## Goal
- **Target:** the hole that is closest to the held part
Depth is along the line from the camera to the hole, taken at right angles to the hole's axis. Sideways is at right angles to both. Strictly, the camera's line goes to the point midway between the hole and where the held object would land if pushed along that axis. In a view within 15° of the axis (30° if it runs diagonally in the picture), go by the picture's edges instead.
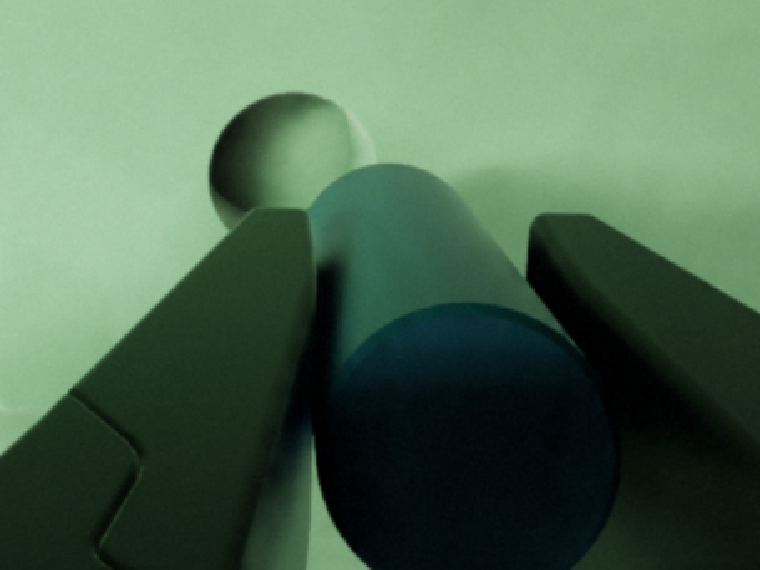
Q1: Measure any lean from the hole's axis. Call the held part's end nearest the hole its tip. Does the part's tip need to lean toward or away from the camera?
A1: It needs to lean toward the camera.
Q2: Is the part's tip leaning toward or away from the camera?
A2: It's leaning away from the camera.
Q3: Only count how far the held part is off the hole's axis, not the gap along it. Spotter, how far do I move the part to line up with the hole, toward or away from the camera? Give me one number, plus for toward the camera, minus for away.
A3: +3.6 mm
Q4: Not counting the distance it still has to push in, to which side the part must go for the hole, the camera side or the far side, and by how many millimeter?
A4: To the camera side, 3.6 mm.
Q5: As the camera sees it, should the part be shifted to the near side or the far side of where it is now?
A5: the near side
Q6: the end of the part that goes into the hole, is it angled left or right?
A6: right
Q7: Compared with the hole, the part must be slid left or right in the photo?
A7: Left
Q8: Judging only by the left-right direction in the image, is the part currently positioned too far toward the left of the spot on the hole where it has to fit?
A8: No
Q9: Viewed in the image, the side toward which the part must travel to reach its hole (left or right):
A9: Left
